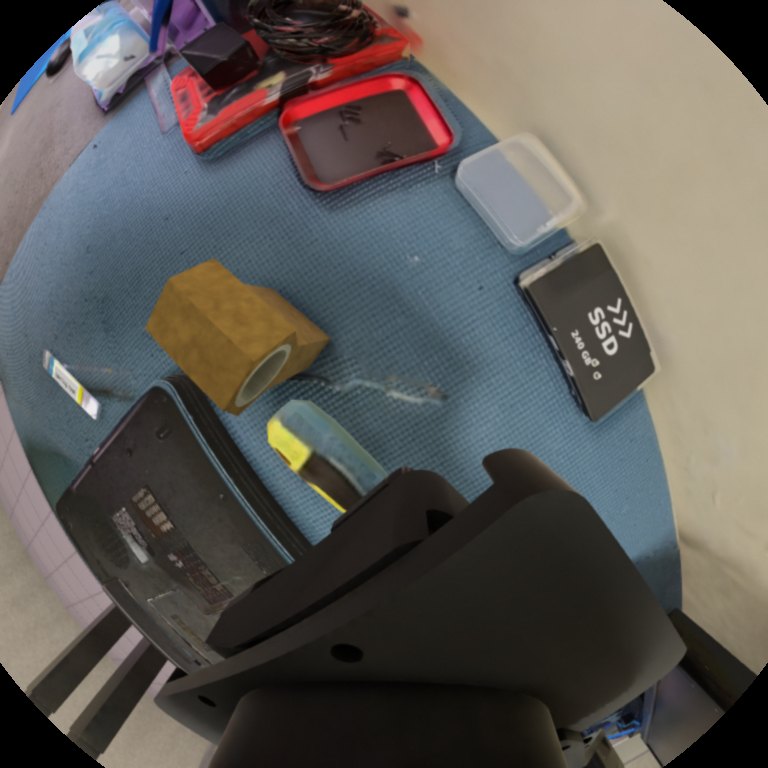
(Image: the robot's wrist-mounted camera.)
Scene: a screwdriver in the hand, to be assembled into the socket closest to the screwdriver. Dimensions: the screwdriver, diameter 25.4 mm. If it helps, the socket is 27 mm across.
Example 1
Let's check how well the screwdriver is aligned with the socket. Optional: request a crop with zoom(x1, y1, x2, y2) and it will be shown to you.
zoom(160, 300, 420, 560)
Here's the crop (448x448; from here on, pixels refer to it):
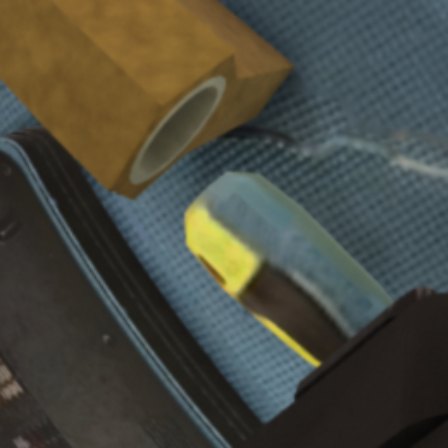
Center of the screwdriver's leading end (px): (203, 190)
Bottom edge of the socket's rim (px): (140, 175)
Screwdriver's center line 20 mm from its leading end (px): (268, 254)
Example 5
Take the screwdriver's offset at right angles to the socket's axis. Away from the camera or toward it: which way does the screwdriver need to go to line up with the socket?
away
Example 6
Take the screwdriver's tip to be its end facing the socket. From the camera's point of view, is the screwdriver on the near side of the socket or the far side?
The near side.
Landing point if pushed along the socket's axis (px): (157, 149)
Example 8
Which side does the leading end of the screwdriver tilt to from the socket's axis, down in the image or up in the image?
Up
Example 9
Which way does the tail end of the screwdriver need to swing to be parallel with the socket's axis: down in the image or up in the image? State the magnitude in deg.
Up, 4°
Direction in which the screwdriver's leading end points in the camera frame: [-0.72, -0.69, -0.04]
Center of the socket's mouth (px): (179, 131)
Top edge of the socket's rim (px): (218, 87)
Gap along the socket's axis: 14.1 mm
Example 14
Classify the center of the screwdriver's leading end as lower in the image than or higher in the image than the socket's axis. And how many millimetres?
Lower, 6.4 mm
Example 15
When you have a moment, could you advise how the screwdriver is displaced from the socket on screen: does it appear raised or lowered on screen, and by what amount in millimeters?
Lowered, 6.4 mm
